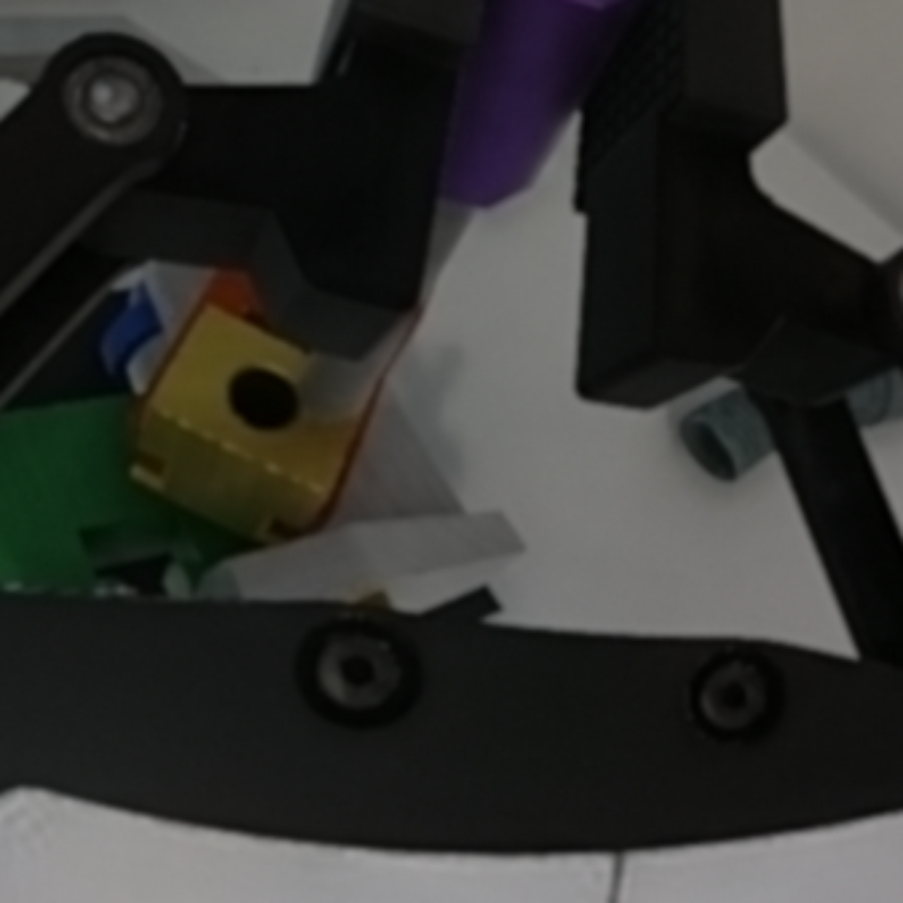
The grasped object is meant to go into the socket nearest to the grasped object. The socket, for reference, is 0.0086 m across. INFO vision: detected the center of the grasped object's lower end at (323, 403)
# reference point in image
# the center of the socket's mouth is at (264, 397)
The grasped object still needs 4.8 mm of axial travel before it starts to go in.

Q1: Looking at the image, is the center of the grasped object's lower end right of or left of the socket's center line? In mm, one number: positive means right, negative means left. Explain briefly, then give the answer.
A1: Lower end at (323, 403), socket at (264, 397)
Gap along the axis ≈ 4.8 mm
Pushed straight in, it lands at (315, 419)
Its miss has a component of 55.2 px right
Scale that way ≈ 8.14 px/mm
Offset = 55.2 / 8.14 = 6.8 mm
So: 6.8
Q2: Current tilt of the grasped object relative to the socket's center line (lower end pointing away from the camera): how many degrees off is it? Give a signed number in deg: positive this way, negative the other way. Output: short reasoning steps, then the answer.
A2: Lower end at (323, 403)
50 mm back along its center line: (451, 163)
If it were straight, that would be at (458, 156)
The difference has a component of 9.0 px toward the camera
At about 7.76 px/mm, that's 9.0 / 7.76 = 1.2 mm
Its top leans asin(1.2 / 50) = 1° that way, so its lower end points away from the camera
So: 1
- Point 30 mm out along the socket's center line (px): (319, 275)
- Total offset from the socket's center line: 6.8 mm
